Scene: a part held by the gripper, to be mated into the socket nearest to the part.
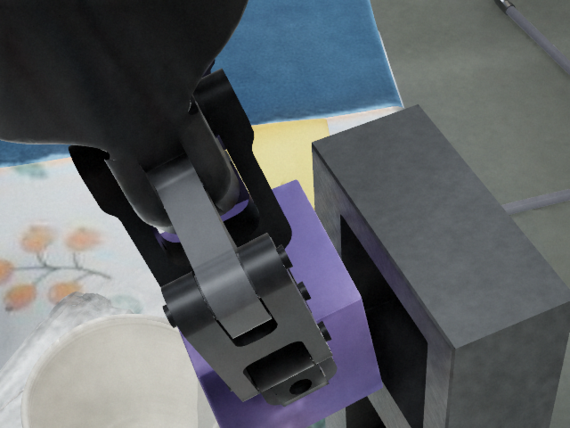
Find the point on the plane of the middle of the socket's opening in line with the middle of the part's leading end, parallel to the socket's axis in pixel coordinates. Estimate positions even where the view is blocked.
x=361, y=276
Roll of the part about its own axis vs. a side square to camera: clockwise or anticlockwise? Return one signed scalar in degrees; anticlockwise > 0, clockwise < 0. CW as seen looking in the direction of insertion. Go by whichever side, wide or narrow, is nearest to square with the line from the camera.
+36
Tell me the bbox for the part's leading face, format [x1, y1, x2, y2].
[297, 177, 384, 388]
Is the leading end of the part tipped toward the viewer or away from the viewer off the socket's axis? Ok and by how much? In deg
9° toward
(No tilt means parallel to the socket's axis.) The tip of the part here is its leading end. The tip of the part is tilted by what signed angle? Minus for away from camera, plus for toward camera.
+9°
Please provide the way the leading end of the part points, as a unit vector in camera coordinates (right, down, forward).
[0.92, -0.39, 0.09]
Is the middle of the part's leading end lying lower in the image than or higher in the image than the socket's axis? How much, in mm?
17.3 mm higher
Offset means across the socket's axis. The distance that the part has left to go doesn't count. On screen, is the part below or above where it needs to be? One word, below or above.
above
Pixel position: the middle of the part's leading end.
x=341, y=284
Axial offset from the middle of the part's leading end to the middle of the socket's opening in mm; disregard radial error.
6.8 mm
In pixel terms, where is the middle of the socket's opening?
x=381, y=329
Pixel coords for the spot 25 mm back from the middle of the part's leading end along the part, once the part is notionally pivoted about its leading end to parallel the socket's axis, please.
x=266, y=313
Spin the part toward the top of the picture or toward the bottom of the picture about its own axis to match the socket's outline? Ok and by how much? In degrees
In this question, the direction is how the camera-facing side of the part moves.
0°
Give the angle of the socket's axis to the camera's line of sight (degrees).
73
